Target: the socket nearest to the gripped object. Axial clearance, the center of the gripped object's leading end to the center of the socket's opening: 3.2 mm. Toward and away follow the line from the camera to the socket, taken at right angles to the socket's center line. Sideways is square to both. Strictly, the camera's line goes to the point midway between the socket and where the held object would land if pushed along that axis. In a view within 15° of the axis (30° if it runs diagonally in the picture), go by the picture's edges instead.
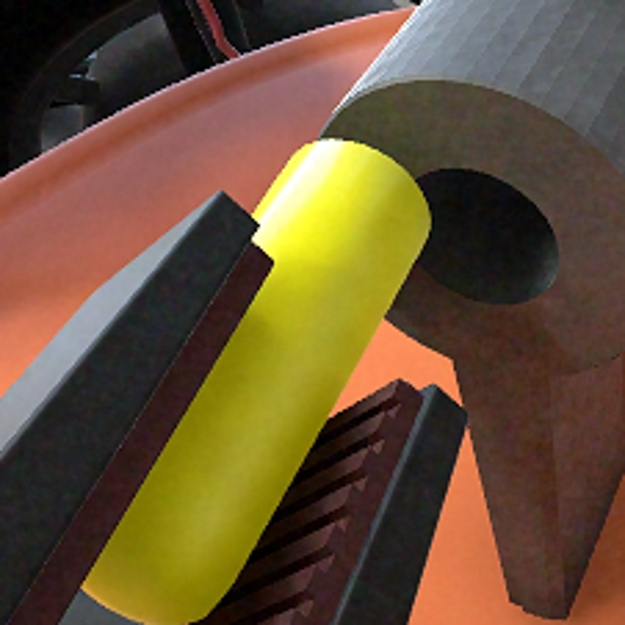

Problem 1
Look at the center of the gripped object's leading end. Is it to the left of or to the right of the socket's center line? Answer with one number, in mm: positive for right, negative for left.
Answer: -12.7
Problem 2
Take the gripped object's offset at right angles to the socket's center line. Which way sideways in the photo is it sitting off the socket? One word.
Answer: left
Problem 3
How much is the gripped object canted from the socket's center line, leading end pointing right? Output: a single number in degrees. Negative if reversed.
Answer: -3
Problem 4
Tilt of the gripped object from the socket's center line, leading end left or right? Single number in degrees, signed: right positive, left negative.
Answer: -3
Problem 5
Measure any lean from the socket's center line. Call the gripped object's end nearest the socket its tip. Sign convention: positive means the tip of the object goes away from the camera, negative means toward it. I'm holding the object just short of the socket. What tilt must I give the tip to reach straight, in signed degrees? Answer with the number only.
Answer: 2
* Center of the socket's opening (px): (477, 238)
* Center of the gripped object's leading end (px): (359, 198)
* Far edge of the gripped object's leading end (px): (333, 242)
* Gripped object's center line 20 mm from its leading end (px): (276, 333)
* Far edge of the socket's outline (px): (443, 285)
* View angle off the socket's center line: 46°
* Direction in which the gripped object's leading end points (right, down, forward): [0.36, -0.62, 0.70]
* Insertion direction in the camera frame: [0.39, -0.57, 0.72]
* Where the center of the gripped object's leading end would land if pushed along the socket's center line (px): (371, 181)
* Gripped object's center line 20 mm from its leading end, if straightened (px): (268, 324)
